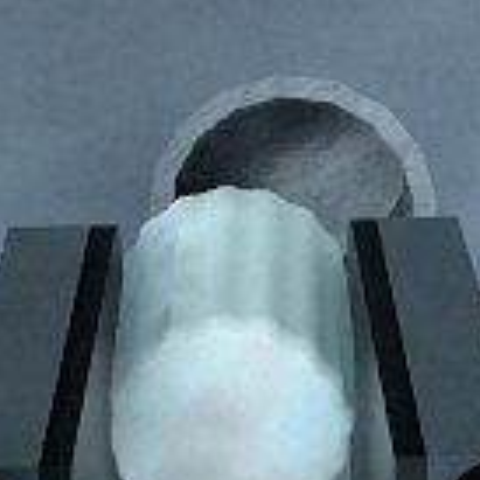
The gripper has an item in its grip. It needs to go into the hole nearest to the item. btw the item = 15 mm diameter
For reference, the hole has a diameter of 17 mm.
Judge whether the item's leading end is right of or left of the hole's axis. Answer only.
Left
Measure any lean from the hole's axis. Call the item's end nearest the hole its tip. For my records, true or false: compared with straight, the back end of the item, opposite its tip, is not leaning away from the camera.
False
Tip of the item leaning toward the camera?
Yes
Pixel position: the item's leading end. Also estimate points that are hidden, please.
(234, 287)
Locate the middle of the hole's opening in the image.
(292, 212)
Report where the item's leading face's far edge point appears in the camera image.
(230, 390)
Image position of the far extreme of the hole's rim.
(287, 326)
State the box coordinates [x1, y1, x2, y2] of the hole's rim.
[172, 98, 412, 324]
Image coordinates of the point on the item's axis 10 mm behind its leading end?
(232, 361)
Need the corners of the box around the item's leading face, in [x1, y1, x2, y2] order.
[119, 181, 350, 390]
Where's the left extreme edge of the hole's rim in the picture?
(170, 207)
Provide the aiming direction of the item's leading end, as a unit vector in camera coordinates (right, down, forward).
[0.00, -0.30, 0.95]
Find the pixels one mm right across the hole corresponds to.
14.1
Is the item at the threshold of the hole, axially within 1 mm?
No
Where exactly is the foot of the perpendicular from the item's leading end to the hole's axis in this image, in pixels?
(291, 292)
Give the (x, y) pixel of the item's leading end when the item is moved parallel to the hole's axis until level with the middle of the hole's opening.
(240, 208)
